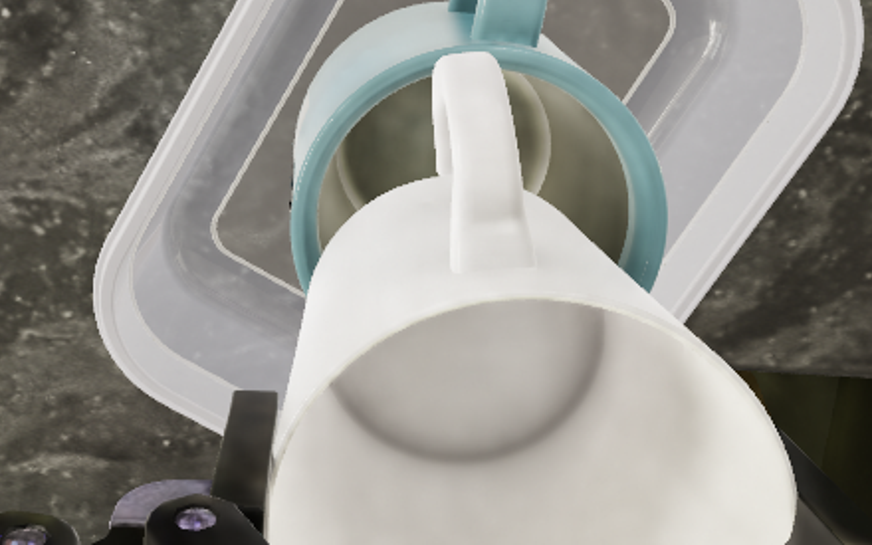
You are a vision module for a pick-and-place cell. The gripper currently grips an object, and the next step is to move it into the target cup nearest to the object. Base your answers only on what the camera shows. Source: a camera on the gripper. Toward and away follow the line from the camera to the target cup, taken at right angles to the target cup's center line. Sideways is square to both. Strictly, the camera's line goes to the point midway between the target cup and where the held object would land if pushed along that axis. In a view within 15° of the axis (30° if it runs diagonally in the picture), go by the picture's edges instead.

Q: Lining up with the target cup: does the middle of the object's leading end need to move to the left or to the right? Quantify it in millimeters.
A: 10.7 mm right
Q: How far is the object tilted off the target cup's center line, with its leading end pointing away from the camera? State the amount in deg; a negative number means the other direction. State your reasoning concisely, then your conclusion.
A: Leading end at (455,320)
50 mm back along its center line: (489,429)
If it were straight, that would be at (489,441)
The difference has a component of 11.5 px nearer to the camera
At about 5.39 px/mm, that's 11.5 / 5.39 = 2.1 mm
Its tail end leans asin(2.1 / 50) = 2° that way, so its leading end points further from the camera
Answer: 2
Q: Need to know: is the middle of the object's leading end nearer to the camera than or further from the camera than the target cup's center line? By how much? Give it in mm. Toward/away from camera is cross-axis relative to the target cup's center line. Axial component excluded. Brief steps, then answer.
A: Leading end at (455,320), target cup at (477,231)
Gap along the axis ≈ 5.0 mm
Pushed straight in, it lands at (452,311)
Its miss has a component of 68.6 px further from the camera
Scale that way ≈ 4.27 px/mm
Offset = 68.6 / 4.27 = 16.1 mm
Answer: 16.1 mm further
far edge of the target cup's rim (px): (527,380)
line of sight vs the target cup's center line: 20°
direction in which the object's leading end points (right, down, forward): [0.07, -0.20, 0.98]
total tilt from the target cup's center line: 3°
